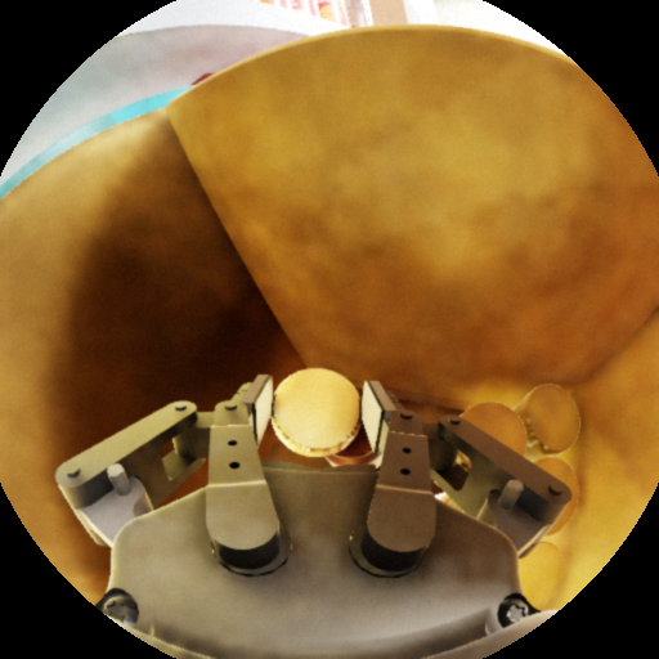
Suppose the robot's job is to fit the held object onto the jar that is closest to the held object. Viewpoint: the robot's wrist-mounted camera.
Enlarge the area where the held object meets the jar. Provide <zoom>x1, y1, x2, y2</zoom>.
<zoom>180, 310, 400, 530</zoom>
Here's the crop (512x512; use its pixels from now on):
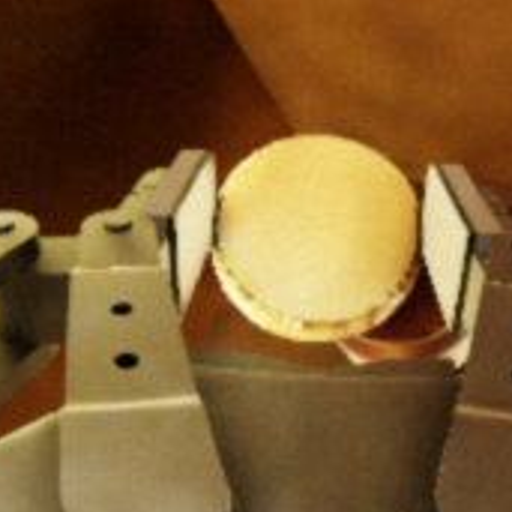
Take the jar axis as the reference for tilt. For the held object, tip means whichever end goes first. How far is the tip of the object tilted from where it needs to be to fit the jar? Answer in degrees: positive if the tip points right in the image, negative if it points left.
-12.5°
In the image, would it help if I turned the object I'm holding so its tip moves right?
Yes
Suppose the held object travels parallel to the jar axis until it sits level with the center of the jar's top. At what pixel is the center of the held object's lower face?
(323, 252)
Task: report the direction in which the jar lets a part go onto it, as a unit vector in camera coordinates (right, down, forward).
[0.15, 0.65, 0.74]
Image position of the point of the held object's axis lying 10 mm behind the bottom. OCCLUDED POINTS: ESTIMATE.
(318, 225)
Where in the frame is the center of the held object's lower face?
(316, 240)
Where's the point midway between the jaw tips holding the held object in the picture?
(319, 205)
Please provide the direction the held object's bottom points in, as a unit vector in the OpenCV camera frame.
[-0.08, 0.65, 0.76]
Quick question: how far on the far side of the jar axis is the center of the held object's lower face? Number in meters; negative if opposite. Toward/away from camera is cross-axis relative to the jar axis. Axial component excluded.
+0.007
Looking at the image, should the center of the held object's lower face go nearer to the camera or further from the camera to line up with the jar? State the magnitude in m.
Nearer, 0.007 m
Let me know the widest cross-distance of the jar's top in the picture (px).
169 px
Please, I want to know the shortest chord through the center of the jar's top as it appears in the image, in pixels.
153 px
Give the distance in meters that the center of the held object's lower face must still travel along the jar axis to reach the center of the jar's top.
0.008 m
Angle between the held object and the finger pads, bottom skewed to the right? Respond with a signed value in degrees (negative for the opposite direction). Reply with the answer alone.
-0.2
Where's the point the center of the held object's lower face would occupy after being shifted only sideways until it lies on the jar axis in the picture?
(390, 240)
